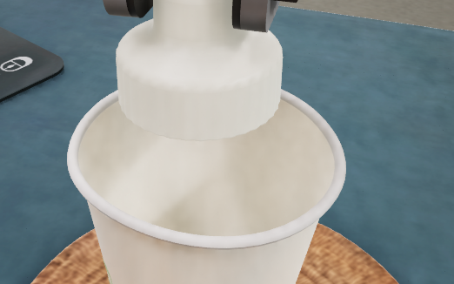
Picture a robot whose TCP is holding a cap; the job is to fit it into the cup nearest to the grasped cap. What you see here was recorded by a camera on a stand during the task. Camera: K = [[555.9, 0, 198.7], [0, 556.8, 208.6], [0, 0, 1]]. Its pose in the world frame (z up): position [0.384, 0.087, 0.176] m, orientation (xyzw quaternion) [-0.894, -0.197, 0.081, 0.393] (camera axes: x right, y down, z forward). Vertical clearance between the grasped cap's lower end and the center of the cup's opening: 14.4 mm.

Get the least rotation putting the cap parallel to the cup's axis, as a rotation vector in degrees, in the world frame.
[1, 1, 0]
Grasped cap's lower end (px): (199, 96)

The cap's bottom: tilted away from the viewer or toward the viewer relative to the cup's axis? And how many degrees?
Toward, 1°
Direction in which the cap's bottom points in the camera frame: [0.00, 0.75, 0.66]

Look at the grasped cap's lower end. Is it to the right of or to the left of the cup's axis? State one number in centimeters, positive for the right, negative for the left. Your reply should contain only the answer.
-0.26

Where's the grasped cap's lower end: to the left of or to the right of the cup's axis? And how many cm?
Left, 0.26 cm

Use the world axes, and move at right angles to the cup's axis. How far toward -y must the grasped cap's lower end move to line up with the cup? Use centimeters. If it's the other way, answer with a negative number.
-0.28
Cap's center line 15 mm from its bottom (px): (199, 37)
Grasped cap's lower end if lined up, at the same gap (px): (210, 92)

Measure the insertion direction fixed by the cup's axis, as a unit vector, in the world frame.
[0.00, 0.00, -1.00]
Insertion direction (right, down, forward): [-0.01, 0.74, 0.68]

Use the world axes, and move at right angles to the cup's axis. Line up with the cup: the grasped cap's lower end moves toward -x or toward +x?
+x
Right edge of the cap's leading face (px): (279, 96)

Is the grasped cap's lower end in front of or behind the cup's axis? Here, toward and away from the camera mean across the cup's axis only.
In front

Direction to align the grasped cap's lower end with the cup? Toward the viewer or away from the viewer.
Away

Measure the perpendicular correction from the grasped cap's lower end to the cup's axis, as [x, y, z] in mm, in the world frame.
[1.6, 2.8, 0.0]
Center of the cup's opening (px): (208, 140)
